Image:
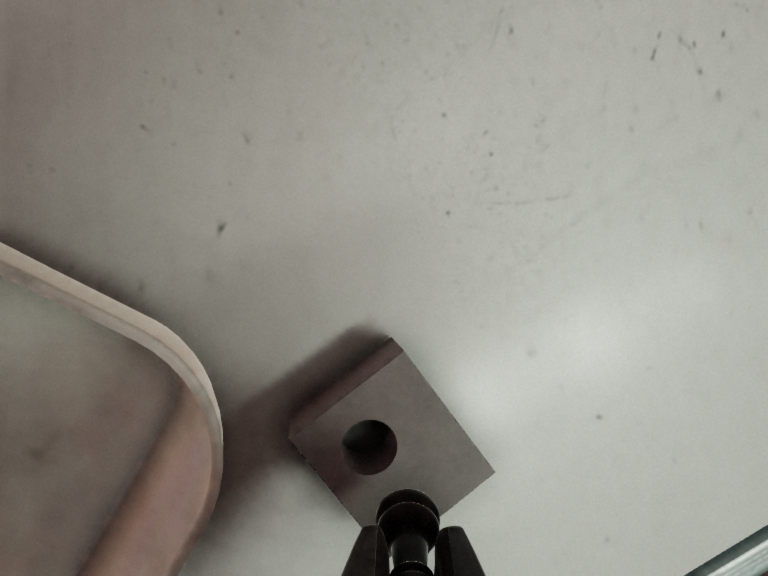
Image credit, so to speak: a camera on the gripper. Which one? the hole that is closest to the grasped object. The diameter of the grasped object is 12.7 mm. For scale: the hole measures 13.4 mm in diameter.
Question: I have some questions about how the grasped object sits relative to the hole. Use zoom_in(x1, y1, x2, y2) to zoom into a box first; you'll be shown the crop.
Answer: zoom_in(280, 326, 530, 576)
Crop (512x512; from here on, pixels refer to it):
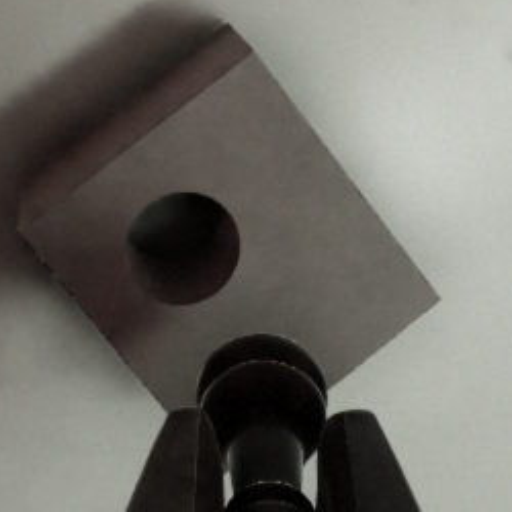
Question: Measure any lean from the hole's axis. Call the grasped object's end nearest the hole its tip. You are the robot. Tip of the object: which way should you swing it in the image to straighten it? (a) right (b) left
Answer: b
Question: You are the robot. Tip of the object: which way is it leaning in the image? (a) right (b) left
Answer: a
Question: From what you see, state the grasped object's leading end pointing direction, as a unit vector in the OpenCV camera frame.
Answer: [0.00, -0.26, 0.97]
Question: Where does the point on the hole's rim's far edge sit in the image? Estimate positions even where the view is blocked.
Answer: [200, 301]
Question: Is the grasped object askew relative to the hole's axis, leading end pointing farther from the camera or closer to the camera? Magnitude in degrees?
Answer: closer, 8°
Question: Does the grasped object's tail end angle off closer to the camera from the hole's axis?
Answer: no
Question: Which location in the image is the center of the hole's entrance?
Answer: [183, 249]
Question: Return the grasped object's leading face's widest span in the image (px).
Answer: 129 px
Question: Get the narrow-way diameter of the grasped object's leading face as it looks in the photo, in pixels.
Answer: 110 px
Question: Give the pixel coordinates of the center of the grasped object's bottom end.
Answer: [260, 386]
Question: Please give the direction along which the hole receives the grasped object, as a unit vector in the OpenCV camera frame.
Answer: [-0.14, -0.07, 0.99]
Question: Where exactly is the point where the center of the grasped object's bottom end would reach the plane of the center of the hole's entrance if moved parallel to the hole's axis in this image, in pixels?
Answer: [230, 303]
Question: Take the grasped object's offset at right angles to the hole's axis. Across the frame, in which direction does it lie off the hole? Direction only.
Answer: right
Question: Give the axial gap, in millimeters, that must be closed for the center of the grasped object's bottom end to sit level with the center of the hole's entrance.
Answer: 19.3 mm
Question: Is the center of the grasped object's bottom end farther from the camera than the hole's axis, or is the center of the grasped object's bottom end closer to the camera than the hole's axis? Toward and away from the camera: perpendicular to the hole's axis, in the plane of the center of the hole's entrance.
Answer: farther
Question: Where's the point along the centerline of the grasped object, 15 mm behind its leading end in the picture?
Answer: [268, 505]
